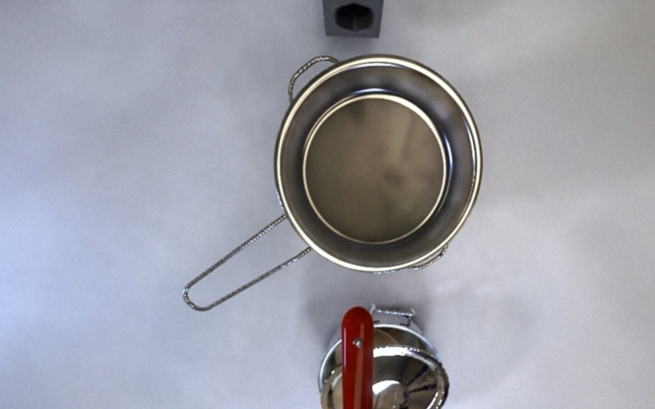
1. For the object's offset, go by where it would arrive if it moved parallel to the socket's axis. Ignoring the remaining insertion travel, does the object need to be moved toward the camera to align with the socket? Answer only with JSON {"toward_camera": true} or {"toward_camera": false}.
{"toward_camera": true}
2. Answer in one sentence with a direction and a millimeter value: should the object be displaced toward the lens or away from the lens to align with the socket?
It should be displaced 3.0 mm toward the lens.
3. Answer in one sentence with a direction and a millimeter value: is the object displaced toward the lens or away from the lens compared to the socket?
It is displaced 3.0 mm away from the lens.
